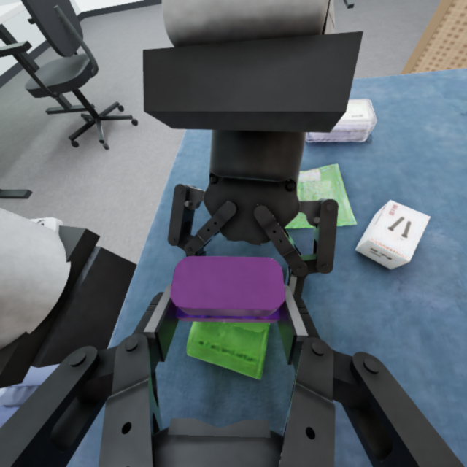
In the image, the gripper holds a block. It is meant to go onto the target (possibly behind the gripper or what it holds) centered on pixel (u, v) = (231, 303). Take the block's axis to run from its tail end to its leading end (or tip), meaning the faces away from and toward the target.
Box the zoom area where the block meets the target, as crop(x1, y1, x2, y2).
crop(130, 240, 280, 390)
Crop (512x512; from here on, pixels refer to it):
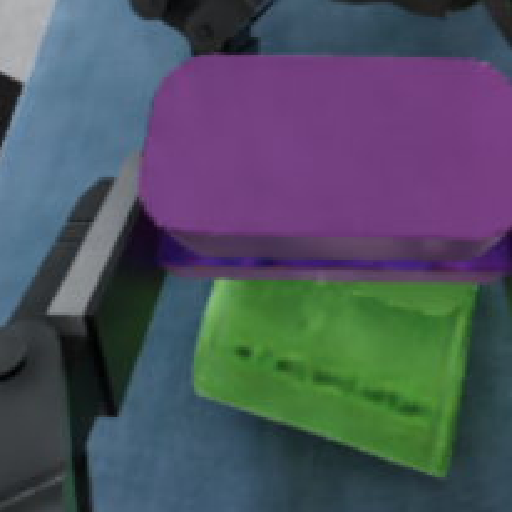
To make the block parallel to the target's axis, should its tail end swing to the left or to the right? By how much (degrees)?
7° left
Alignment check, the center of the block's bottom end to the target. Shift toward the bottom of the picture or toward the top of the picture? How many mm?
3 mm down
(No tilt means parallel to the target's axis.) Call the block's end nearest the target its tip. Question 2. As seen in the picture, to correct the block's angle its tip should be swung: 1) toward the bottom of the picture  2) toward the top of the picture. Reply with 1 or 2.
2
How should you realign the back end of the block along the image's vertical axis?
Tilt it down
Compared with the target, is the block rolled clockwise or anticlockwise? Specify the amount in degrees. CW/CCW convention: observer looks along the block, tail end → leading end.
14° anticlockwise
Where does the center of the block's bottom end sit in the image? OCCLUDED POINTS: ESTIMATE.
[338, 199]
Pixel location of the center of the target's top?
[344, 216]
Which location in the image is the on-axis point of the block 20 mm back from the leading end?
[335, 175]
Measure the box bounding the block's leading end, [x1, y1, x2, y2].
[177, 125, 494, 285]
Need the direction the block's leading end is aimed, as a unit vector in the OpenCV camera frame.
[0.00, 0.53, 0.85]
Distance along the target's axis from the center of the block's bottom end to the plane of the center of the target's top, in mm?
Can't tell exactly from nearly end-on: about 4 to 20 mm. A side view would settle it.
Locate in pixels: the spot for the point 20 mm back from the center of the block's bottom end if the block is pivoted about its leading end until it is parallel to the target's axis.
[321, 185]
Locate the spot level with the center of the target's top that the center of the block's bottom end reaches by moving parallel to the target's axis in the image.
[342, 204]
